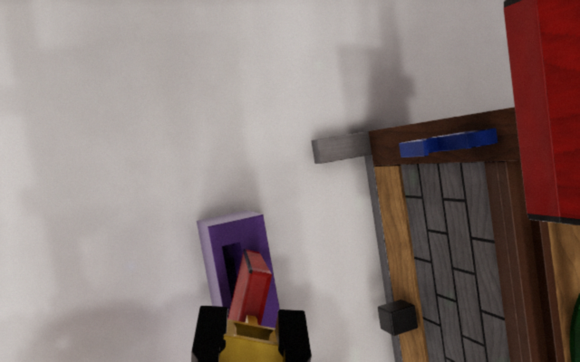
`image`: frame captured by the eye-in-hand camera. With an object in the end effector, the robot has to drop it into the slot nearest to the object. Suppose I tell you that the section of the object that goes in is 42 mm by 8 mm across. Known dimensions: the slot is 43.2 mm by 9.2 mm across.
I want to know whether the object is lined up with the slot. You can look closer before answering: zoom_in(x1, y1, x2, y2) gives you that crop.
zoom_in(180, 142, 400, 362)
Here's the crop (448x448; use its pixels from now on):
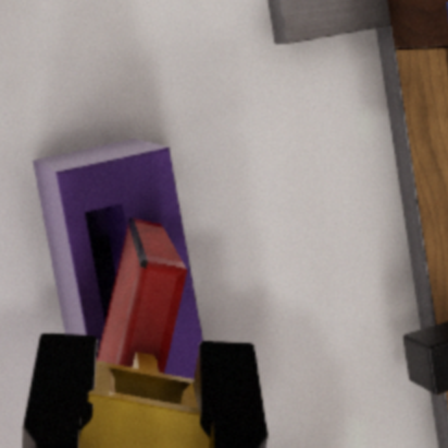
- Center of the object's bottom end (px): (125, 307)
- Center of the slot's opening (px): (119, 295)
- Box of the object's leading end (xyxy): [89, 216, 162, 399]
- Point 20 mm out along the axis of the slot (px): (142, 315)
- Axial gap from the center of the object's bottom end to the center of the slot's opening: 3.4 mm
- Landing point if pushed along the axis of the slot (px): (122, 304)
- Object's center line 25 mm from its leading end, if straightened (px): (156, 334)
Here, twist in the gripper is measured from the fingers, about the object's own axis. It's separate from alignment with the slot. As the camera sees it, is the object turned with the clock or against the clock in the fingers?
with
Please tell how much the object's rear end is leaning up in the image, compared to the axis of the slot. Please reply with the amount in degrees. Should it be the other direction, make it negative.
2
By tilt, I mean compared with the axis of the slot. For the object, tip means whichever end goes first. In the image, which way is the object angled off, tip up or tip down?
Tip down
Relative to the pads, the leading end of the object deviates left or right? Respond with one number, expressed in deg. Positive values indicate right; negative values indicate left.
-1
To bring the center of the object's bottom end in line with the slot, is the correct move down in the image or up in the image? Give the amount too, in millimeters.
2.2 mm up
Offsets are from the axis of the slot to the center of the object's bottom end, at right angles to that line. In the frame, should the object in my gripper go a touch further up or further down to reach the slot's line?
up
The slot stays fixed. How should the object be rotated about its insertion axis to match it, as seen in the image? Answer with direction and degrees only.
counterclockwise 24 degrees
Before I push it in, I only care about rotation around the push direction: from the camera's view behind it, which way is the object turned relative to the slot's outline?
Clockwise
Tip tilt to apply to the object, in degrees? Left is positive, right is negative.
+13°
